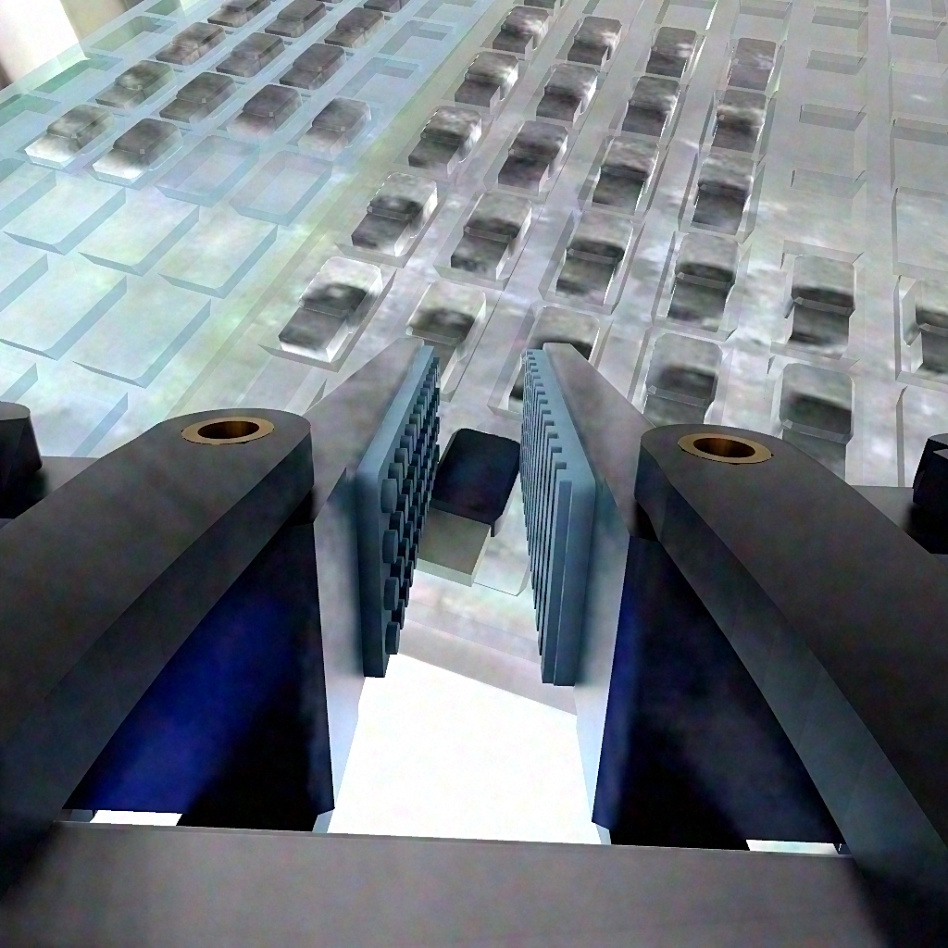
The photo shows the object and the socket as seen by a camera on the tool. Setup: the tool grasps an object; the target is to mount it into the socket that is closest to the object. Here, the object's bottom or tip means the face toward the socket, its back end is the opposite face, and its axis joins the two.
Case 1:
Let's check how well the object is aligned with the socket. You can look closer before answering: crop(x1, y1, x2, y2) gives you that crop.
crop(200, 310, 650, 760)
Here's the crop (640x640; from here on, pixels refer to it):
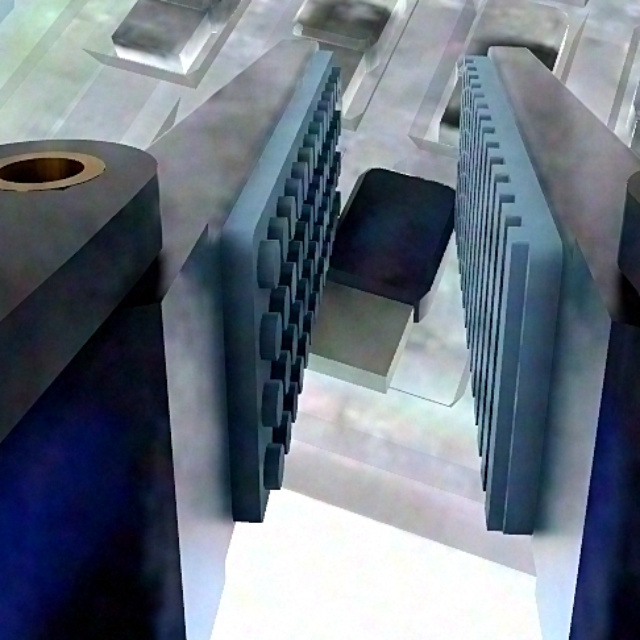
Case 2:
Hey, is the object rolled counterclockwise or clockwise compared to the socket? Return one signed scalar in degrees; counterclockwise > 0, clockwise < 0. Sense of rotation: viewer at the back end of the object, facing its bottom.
-0.1
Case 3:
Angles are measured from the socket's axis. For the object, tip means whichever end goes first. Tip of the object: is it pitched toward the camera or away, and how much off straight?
Toward, 2.5°
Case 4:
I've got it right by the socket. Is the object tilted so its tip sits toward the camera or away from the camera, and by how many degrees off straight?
Tip toward the camera, 2.5°
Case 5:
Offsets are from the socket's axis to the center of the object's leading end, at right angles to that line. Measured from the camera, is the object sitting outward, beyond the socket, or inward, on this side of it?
Inward
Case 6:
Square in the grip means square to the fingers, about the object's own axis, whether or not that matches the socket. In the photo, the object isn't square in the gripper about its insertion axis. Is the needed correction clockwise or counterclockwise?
Counterclockwise
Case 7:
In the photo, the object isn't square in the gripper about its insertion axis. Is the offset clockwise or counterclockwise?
Clockwise
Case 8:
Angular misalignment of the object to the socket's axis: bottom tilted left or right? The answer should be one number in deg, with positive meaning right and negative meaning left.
-0.2
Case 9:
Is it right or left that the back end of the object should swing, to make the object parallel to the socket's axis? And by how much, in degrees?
0.2° left
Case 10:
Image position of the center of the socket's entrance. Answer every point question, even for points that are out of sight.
x=426, y=270
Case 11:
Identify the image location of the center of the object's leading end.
x=380, y=288
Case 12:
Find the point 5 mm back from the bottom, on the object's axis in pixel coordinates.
x=379, y=266
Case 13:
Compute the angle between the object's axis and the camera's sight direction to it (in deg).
32.7
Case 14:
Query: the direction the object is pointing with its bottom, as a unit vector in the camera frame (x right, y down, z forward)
[0.00, 0.59, 0.81]
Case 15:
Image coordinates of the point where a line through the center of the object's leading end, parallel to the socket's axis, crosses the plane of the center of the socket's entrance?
x=380, y=293
